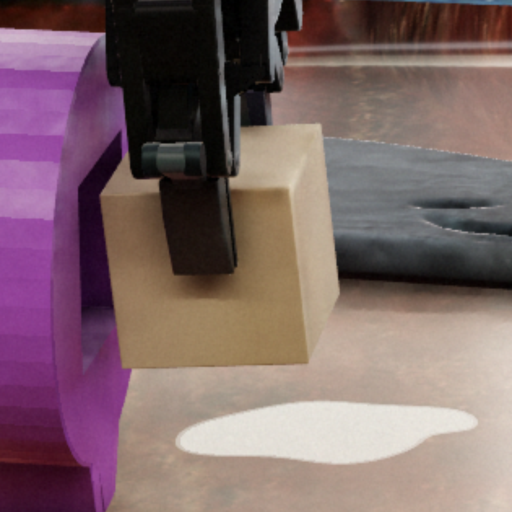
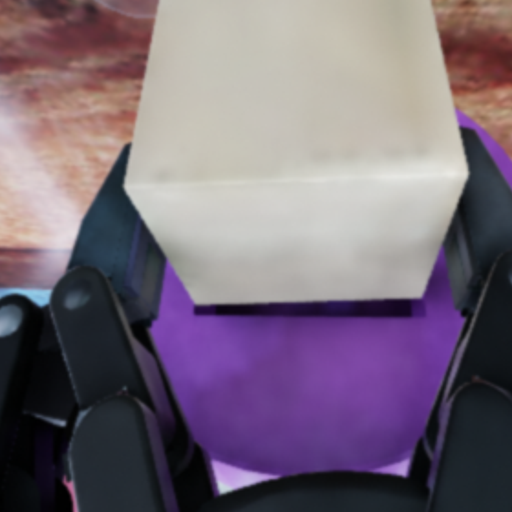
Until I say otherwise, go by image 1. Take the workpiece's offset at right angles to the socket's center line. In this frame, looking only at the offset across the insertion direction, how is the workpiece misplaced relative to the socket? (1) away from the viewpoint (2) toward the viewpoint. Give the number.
1
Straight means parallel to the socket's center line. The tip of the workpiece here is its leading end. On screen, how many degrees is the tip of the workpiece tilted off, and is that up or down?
5°, down
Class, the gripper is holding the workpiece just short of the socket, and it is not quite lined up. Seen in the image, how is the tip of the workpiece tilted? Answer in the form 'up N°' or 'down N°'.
down 5°
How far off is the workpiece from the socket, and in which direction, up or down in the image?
1.0 mm up
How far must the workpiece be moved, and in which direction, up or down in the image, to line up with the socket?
1.0 mm down
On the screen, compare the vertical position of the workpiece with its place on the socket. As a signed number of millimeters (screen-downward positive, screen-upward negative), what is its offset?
-1.0 mm
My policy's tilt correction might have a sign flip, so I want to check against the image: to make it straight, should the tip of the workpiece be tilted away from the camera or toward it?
The tip should be tilted toward the camera.
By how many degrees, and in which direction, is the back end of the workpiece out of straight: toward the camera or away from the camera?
2°, toward the camera
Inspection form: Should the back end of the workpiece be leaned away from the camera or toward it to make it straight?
The back end should be leaned 2° away from the camera.
